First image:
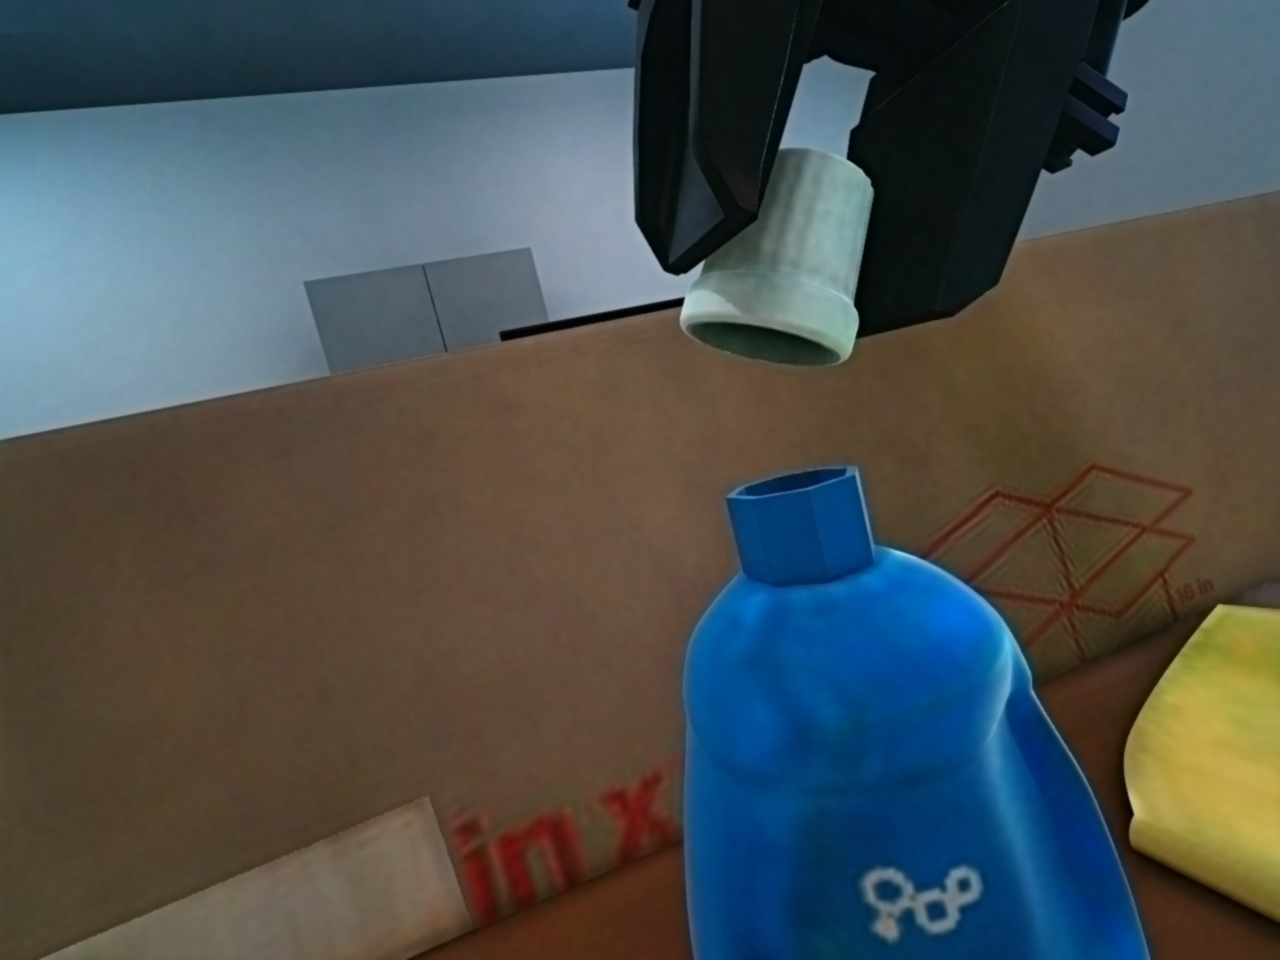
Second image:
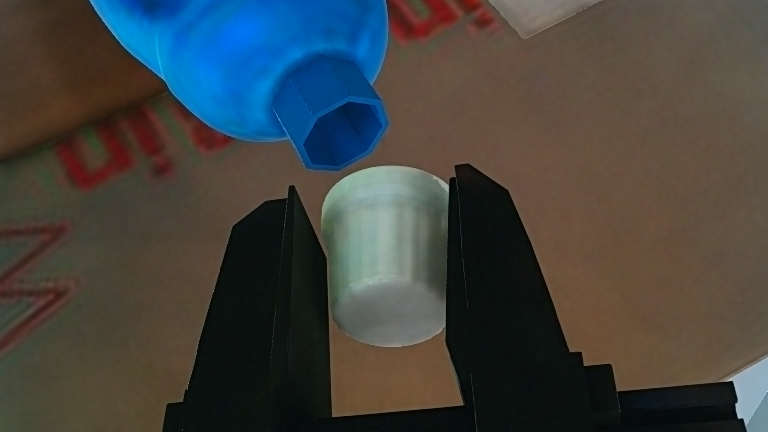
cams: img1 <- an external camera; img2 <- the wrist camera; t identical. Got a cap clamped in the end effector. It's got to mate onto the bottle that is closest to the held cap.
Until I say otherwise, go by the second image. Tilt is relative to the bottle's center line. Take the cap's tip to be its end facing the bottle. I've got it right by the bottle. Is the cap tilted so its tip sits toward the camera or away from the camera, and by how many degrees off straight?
Tip away from the camera, 13.9°

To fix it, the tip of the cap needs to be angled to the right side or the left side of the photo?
It needs to be angled to the left side.

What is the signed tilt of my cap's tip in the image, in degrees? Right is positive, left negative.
23.8°

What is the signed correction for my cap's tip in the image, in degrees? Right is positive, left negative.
-23.8°
